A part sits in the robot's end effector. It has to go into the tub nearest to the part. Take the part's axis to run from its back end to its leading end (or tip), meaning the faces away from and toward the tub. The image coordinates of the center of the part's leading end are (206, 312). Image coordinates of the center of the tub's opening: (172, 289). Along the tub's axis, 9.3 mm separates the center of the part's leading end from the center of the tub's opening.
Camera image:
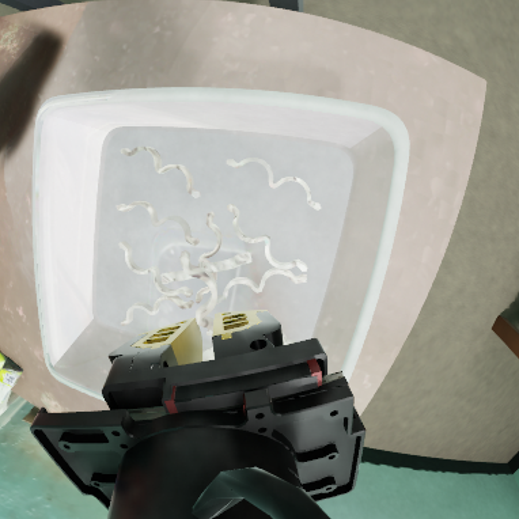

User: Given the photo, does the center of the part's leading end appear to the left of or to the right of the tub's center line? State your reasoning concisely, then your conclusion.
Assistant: Leading end at (206, 312), tub at (172, 289)
Gap along the axis ≈ 9.3 mm
Pushed straight in, it lands at (211, 305)
Its miss has a component of 38.9 px to the right
Scale that way ≈ 1.6 px/mm
Offset = 38.9 / 1.6 = 24.3 mm
=> right

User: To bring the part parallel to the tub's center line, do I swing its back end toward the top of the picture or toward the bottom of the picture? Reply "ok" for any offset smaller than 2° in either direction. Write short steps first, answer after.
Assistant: Leading end at (206, 312)
10 mm back along its center line: (206, 322)
If it were straight, that would be at (201, 319)
The difference has a component of 2.0 px toward the bottom of the picture
At about 1.65 px/mm, that's 2.0 / 1.65 = 1.2 mm
Its back end leans asin(1.2 / 10) = 7° that way, so its leading end points toward the top of the picture
=> up

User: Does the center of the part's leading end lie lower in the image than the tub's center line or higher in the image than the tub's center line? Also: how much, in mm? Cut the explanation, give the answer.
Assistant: lower, 7.3 mm

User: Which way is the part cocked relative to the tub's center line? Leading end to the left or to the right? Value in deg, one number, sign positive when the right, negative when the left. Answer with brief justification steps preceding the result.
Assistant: Leading end at (206, 312)
10 mm back along its center line: (206, 322)
If it were straight, that would be at (201, 319)
The difference has a component of 4.6 px to the right
At about 1.8 px/mm, that's 4.6 / 1.8 = 2.6 mm
Its back end leans asin(2.6 / 10) = 15° that way, so its leading end points to the left
=> -15

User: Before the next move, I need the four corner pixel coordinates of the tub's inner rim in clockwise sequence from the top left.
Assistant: (36, 109), (397, 125), (310, 452), (50, 375)

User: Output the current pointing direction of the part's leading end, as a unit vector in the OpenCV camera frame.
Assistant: [0.04, -0.39, 0.92]

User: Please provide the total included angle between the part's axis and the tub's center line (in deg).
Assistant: 17°
